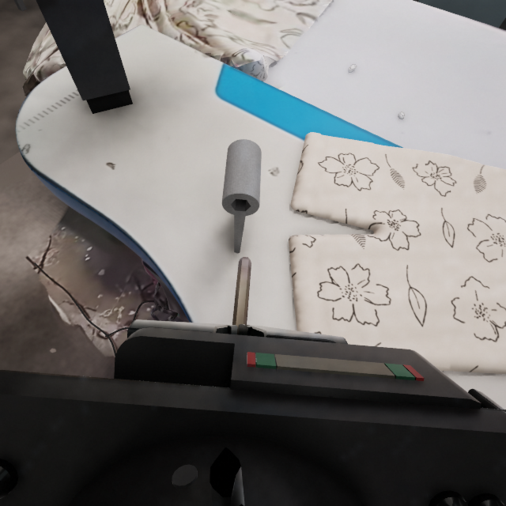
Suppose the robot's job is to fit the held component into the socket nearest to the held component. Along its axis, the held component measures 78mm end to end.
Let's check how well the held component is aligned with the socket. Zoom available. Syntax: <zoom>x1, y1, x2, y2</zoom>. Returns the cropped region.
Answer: <zoom>170, 160, 320, 310</zoom>
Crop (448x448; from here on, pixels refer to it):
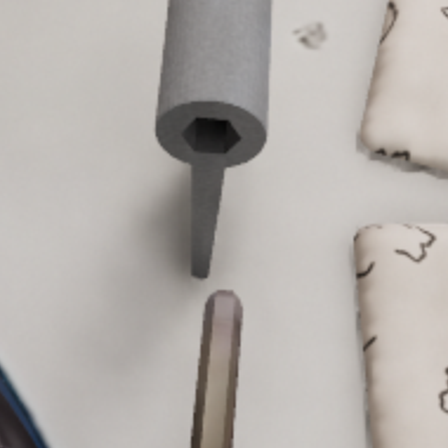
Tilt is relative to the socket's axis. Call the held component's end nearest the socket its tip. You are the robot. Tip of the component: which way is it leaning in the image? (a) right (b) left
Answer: a
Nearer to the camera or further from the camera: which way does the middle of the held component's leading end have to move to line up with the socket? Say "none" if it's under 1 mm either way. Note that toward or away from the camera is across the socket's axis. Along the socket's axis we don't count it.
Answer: nearer
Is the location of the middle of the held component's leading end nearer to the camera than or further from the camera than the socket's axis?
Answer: further
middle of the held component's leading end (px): [224, 296]
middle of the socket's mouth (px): [210, 136]
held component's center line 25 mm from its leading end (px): [212, 431]
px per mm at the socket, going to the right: 5.3
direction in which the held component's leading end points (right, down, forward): [0.07, -0.87, 0.49]
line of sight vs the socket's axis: 53°
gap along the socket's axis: 32.7 mm
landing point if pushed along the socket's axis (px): [233, 145]
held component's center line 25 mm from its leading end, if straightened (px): [217, 433]
